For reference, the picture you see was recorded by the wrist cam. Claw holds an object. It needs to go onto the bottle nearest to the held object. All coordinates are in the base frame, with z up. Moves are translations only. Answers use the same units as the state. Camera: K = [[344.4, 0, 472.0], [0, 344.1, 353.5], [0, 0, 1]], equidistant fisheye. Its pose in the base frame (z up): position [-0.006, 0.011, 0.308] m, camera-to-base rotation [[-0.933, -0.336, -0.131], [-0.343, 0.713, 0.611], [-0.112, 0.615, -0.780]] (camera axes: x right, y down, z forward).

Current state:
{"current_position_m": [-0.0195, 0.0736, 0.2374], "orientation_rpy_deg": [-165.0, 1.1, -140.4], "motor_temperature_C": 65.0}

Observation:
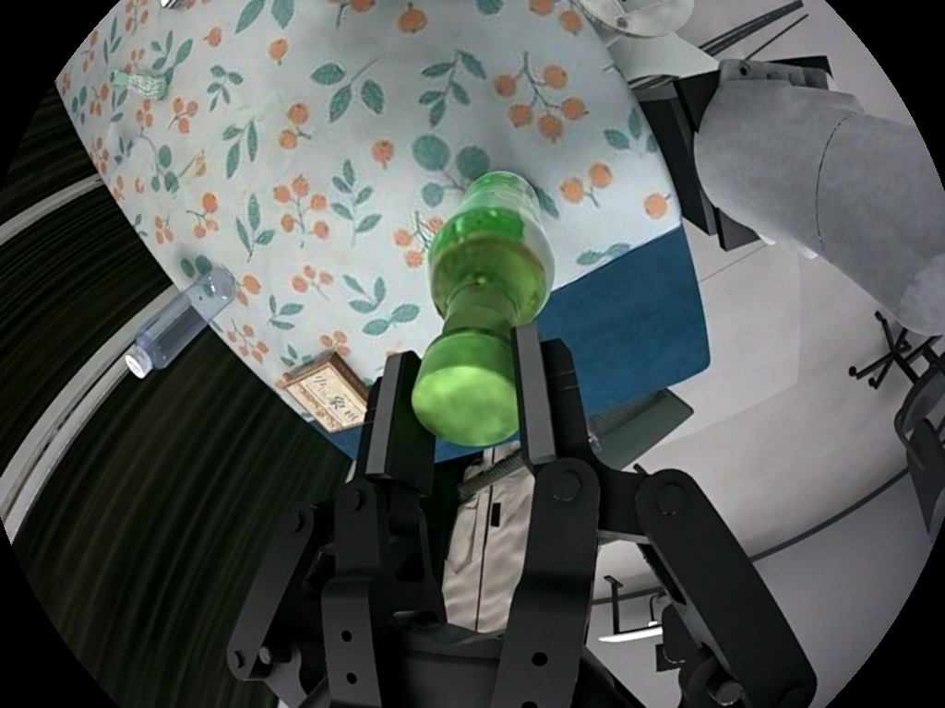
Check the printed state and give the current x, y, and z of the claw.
[-0.0195, 0.0736, 0.2374]

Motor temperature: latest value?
65.0 C
